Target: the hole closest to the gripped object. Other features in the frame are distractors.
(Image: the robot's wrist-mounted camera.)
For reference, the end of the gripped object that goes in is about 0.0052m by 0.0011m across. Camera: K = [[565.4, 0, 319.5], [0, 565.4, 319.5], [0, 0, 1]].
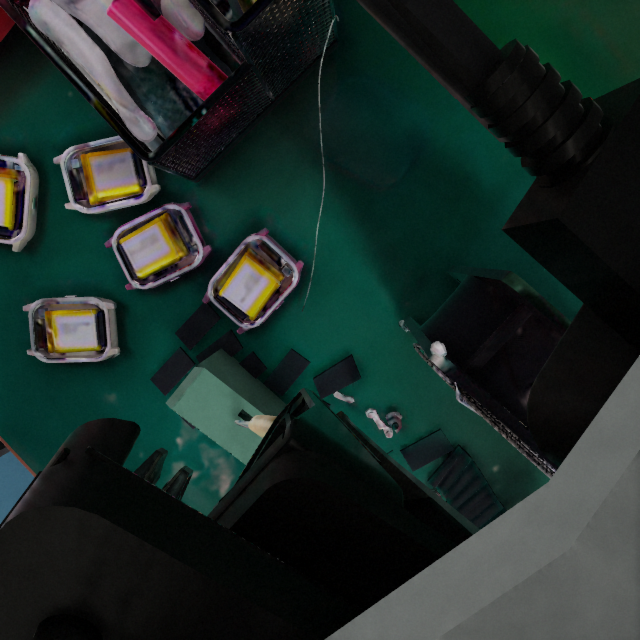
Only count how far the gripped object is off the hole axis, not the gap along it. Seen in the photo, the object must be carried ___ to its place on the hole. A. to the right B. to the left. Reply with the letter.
A
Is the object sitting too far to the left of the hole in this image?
Yes
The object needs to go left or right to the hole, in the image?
Right
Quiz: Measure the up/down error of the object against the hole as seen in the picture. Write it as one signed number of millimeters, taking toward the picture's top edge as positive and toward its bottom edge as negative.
-2.0 mm
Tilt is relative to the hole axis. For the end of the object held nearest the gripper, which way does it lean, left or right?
right
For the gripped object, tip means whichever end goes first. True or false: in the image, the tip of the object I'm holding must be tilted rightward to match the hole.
True
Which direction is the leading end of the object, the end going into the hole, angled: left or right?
left
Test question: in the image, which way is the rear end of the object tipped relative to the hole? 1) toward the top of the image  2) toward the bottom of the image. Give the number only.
1
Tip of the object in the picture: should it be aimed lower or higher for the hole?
higher
